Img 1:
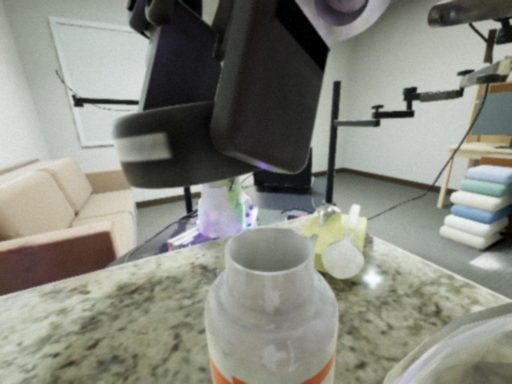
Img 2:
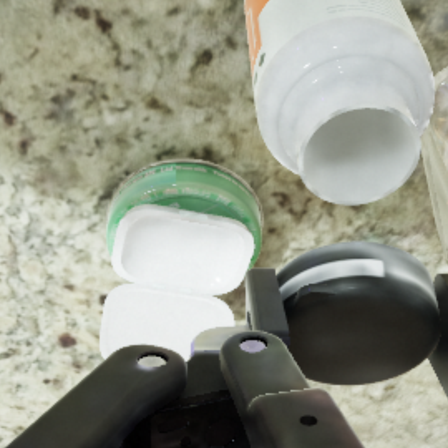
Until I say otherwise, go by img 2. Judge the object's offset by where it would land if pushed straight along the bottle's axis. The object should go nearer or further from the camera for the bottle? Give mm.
Nearer, 16.2 mm.

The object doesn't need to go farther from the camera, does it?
No, it doesn't.

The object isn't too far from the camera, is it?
Yes, it is.

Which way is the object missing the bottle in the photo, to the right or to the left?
It's missing it to the left.

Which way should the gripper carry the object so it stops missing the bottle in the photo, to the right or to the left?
It should carry it to the right.

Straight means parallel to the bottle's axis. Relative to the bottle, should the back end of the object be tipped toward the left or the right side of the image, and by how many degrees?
Toward the right side, 4.7 degrees

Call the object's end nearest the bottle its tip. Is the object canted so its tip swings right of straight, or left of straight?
Right

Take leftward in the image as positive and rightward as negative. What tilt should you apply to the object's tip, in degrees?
4.7°

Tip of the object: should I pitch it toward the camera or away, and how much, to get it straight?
Away, 3.4°
